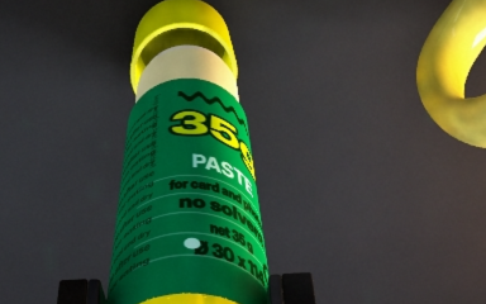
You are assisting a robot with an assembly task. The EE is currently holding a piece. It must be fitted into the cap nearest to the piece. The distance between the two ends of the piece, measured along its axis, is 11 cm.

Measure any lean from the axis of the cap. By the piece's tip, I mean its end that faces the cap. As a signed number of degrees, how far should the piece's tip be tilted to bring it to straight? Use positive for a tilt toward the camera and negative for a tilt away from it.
-7°

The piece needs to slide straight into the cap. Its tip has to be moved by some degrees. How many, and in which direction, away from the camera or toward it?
7 degrees, away from the camera.

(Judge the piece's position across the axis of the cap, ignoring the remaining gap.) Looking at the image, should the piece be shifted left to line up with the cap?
Yes
